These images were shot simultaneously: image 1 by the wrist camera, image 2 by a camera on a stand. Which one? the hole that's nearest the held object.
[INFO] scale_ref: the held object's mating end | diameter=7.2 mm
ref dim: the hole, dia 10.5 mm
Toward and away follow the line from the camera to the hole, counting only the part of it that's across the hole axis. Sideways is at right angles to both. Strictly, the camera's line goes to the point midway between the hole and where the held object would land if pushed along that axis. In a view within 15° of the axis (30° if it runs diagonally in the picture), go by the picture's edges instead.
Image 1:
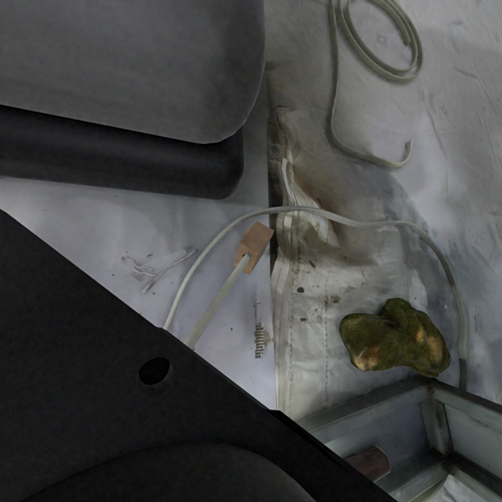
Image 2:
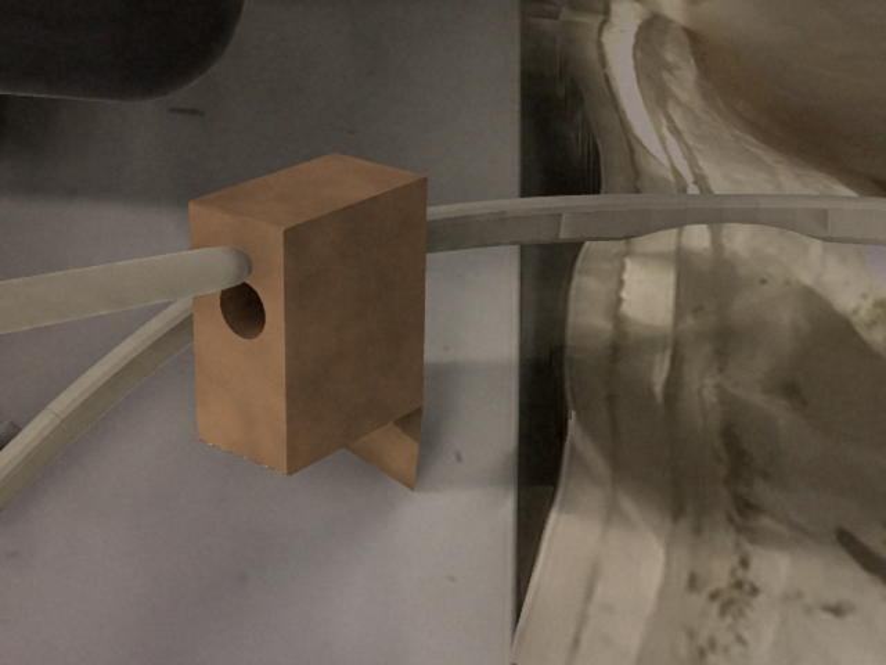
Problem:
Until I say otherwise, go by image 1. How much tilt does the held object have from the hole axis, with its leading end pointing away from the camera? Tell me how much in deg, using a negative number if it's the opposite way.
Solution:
10
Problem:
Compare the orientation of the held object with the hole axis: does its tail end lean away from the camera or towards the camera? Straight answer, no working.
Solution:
towards
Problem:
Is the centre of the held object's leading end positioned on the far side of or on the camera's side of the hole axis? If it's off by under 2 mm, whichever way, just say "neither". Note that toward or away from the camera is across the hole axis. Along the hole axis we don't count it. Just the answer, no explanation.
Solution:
camera's side
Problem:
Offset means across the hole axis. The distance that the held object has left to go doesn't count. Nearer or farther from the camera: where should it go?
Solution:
farther
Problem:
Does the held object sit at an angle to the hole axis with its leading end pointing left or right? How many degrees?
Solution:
left, 1°
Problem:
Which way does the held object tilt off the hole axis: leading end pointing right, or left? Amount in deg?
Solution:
left, 1°
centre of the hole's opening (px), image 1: (246, 257)
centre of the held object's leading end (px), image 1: (249, 254)
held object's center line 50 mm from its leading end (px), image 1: (225, 290)
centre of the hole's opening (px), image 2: (242, 309)
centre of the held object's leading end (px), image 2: (244, 263)
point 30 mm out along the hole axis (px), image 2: (107, 365)
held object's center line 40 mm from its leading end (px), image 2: (66, 295)
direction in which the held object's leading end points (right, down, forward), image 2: [0.55, -0.15, 0.82]
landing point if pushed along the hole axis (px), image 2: (247, 262)
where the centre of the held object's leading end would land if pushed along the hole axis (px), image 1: (249, 253)
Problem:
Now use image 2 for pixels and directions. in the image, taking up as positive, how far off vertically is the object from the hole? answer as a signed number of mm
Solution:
+6.9 mm
